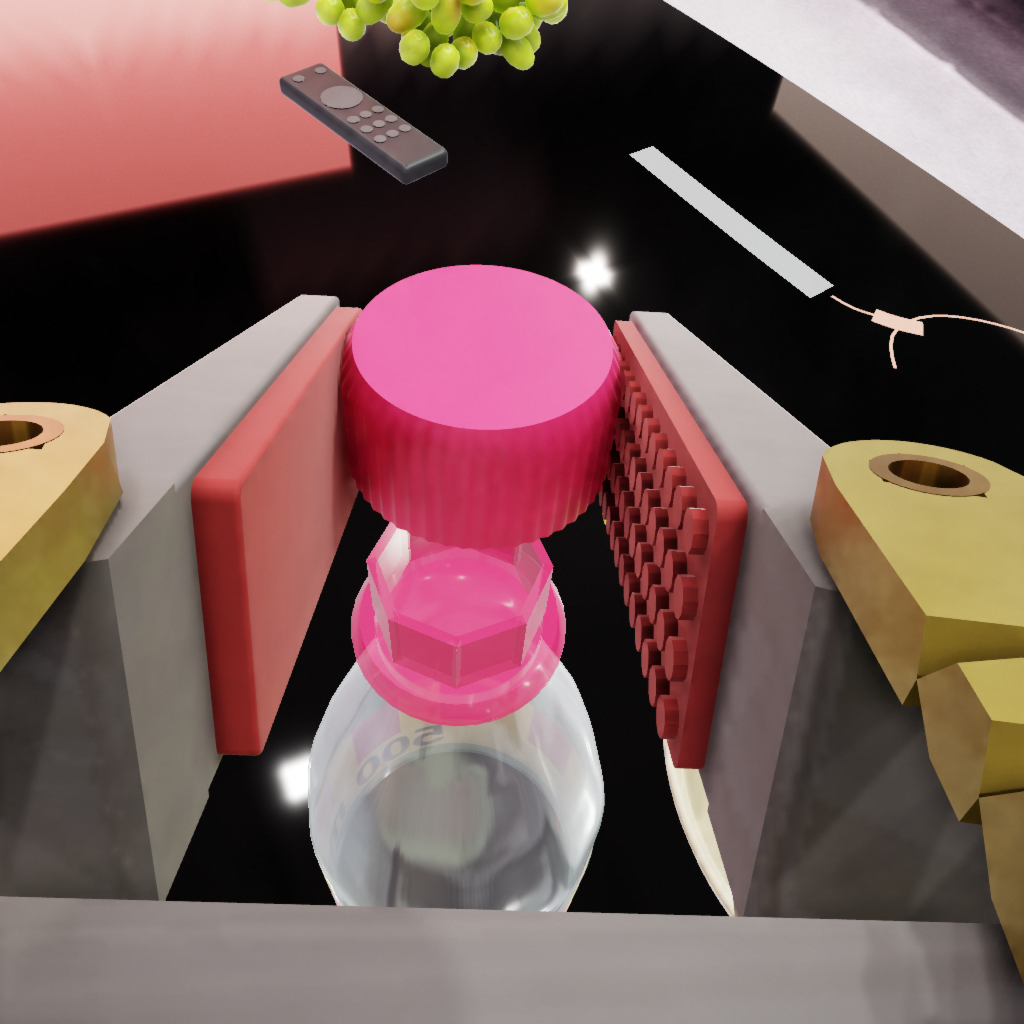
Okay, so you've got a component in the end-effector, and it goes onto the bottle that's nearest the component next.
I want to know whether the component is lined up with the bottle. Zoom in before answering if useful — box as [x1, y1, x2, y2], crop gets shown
[250, 270, 680, 700]
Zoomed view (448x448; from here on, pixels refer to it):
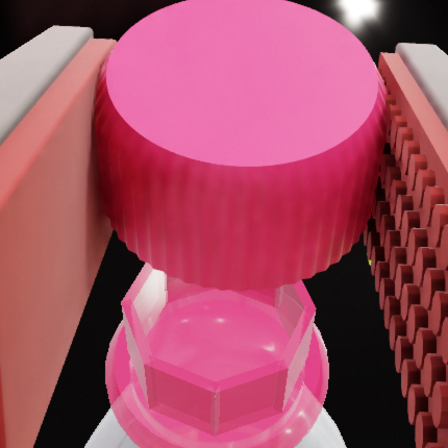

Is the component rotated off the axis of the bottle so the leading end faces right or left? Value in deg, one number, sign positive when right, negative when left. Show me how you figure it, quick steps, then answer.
Leading end at (238, 186)
10 mm back along its center line: (241, 118)
If it were straight, that would be at (241, 124)
The difference has a component of 0.0 px right
At about 9.6 px/mm, that's 0.0 / 9.6 = 0.0 mm
Its back end leans asin(0.0 / 10) = 0° that way
=> 0

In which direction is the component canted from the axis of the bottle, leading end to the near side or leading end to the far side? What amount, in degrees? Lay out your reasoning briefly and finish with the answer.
If it were straight, the component would be seen about 40° from end-on
It's seen about 45° from end-on
Its back end leans 45 - 40 = 5° to the far side, so its leading end points to the near side
=> 5° to the near side

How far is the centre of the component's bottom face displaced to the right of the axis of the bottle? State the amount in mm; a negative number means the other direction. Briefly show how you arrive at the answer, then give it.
Leading end at (238, 186), bottle at (219, 305)
Gap along the axis ≈ 21.0 mm
Pushed straight on, it lands at (234, 289)
Its miss has a component of 14.9 px right
Scale that way ≈ 7.7 px/mm
Offset = 14.9 / 7.7 = 1.9 mm
=> 1.9

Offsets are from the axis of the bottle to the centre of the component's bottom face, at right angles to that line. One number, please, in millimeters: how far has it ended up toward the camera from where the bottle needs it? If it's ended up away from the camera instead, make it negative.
-2.5 mm

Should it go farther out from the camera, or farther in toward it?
Farther in toward the camera, 2.5 mm.
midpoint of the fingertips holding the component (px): (241, 139)
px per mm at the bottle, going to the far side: 6.5
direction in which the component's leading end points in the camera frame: [-0.06, 0.66, 0.75]
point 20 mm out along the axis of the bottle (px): (220, 208)
